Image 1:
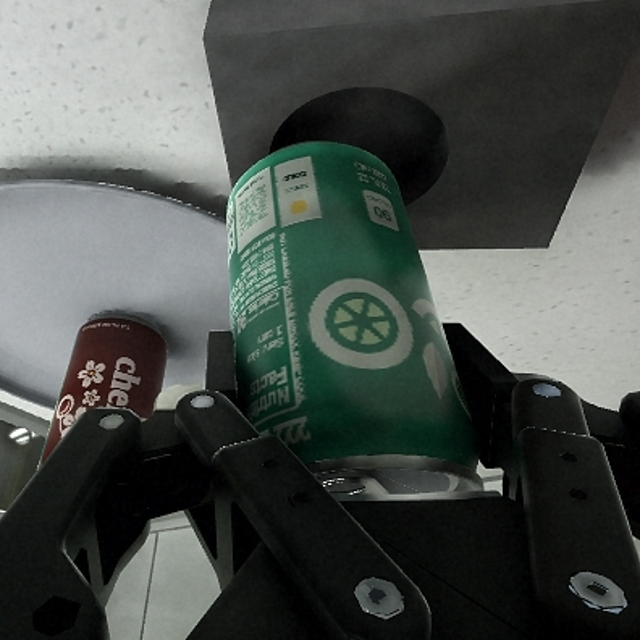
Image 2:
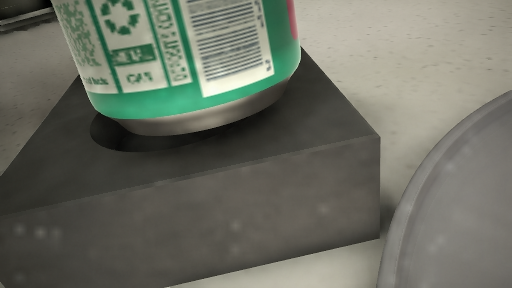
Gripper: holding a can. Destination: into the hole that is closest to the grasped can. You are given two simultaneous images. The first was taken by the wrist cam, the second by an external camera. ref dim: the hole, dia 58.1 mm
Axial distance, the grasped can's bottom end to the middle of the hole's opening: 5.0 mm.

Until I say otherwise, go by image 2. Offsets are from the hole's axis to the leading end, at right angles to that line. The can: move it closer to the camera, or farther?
Farther
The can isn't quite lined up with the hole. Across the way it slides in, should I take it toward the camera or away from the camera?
away
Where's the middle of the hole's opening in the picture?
(180,102)
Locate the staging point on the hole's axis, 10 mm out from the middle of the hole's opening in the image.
(171,73)
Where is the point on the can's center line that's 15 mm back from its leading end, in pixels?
(192,50)
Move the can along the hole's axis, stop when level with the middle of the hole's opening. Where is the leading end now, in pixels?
(209,117)
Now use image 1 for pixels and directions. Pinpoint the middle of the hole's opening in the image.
(355,160)
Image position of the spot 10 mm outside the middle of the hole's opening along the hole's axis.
(357,181)
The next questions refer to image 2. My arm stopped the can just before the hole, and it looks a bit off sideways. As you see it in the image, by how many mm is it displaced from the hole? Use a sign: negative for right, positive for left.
-7.4 mm
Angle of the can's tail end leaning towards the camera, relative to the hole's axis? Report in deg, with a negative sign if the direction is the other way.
-7
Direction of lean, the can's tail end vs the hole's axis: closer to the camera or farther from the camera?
Farther
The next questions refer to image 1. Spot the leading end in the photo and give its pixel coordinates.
(308,192)
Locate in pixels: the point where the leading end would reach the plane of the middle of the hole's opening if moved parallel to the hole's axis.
(308,182)
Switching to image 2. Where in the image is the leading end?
(205,102)
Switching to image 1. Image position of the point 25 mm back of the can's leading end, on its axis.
(317,246)
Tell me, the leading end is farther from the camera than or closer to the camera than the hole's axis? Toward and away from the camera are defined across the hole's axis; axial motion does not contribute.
Farther
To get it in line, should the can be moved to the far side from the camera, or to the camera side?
To the camera side, 9.2 mm.
